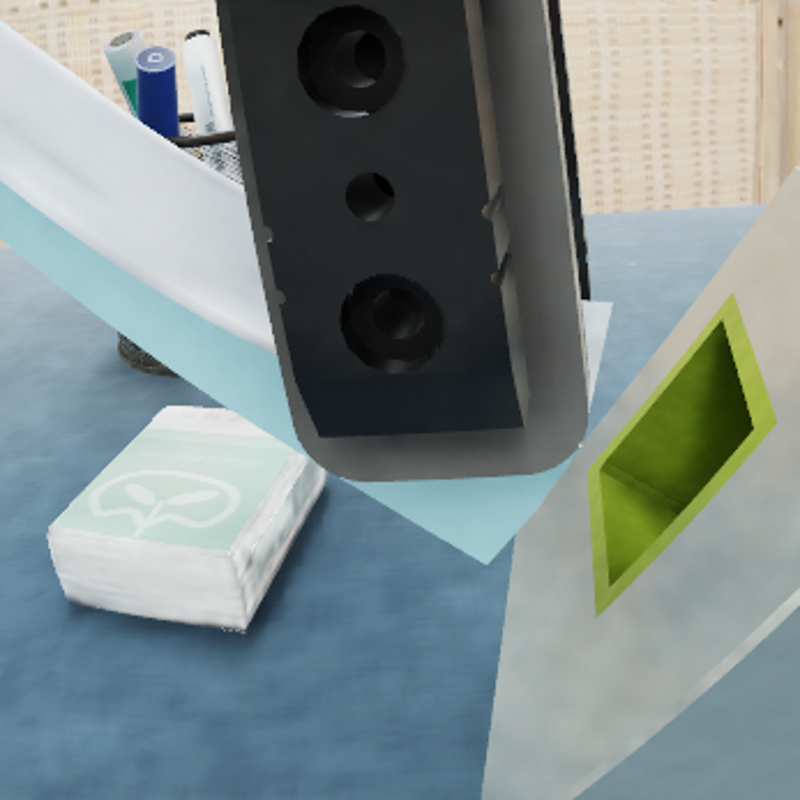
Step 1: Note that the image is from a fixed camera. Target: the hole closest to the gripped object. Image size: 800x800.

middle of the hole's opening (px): [666, 451]
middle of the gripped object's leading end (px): [555, 445]
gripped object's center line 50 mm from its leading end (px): [103, 163]
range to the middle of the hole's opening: 9.0 cm
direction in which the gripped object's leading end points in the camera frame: [0.85, 0.52, 0.07]
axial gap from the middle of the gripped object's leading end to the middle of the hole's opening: 12 mm
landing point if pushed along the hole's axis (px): [656, 503]
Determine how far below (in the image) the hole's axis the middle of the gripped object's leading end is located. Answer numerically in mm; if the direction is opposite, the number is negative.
5
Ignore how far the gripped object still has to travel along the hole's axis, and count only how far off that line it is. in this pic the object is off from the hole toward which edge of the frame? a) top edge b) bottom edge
b
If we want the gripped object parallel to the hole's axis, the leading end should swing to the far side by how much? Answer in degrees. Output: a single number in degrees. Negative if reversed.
1
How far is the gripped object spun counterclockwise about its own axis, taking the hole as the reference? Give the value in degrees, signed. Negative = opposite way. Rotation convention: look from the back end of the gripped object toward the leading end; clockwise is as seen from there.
-14
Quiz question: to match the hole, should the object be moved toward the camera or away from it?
Away from it
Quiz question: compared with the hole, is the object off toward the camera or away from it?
Toward it
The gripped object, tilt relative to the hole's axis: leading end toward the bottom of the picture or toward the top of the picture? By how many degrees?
up, 1 deg
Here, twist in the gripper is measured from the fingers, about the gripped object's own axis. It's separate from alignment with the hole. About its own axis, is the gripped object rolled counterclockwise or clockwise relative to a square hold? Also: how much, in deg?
clockwise, 16 deg
